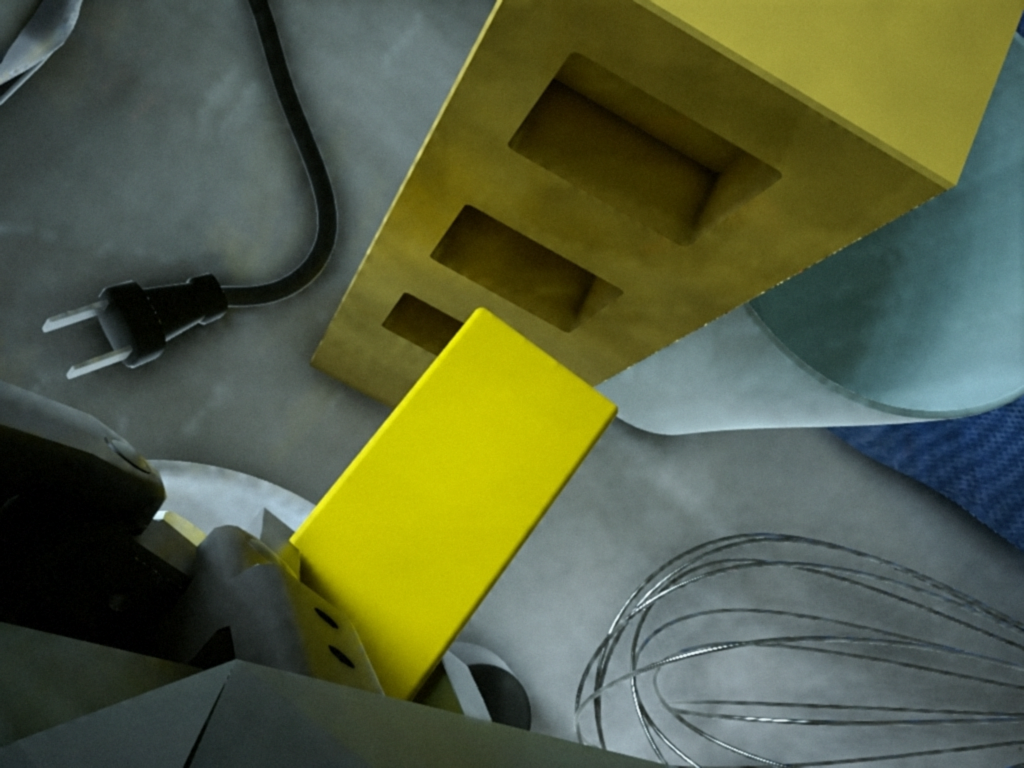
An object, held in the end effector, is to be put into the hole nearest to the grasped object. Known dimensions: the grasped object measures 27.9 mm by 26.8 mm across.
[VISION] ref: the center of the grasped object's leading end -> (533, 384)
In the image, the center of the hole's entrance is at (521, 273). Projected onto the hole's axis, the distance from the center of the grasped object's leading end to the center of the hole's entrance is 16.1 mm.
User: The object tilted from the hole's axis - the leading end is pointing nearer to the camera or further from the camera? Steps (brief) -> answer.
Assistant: If it were straight, the object would be seen about 73° from end-on
It's seen about 67° from end-on
Its back end leans 73 - 67 = 6° nearer to the camera, so its leading end points further from the camera
Answer: further

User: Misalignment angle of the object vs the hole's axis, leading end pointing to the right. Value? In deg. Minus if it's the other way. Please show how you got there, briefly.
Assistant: Leading end at (533, 384)
30 mm back along its center line: (423, 528)
If it were straight, that would be at (453, 551)
The difference has a component of 37.3 px to the left
At about 6.48 px/mm, that's 37.3 / 6.48 = 5.8 mm
Its back end leans asin(5.8 / 30) = 11° that way, so its leading end points to the right
Answer: 11

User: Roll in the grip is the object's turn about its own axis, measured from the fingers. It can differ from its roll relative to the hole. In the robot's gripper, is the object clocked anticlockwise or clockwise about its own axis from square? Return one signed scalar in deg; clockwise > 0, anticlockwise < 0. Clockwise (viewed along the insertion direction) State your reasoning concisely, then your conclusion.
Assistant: Across its leading end, its midline runs from (467, 335) to (599, 433)
Square in the fingers, that would run from (472, 329) to (592, 438)
So it's rolled about 14° anticlockwise
Answer: -14

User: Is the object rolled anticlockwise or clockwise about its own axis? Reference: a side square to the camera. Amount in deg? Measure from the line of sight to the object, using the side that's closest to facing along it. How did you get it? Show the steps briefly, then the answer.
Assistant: Across its leading end, its midline runs from (467, 335) to (599, 433)
Square to the camera, that would run from (467, 334) to (598, 434)
So it's rolled about 2° anticlockwise
Answer: anticlockwise, 2°

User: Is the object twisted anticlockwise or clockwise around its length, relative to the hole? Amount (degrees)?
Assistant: anticlockwise, 8°

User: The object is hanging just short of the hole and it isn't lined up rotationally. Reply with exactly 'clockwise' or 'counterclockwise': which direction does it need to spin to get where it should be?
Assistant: clockwise
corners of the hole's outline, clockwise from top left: (466, 202), (625, 291), (568, 333), (428, 257)
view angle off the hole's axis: 69°
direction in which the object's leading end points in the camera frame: [0.57, -0.73, 0.38]
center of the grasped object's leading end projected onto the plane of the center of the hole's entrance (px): (573, 301)
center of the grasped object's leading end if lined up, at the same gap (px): (480, 356)
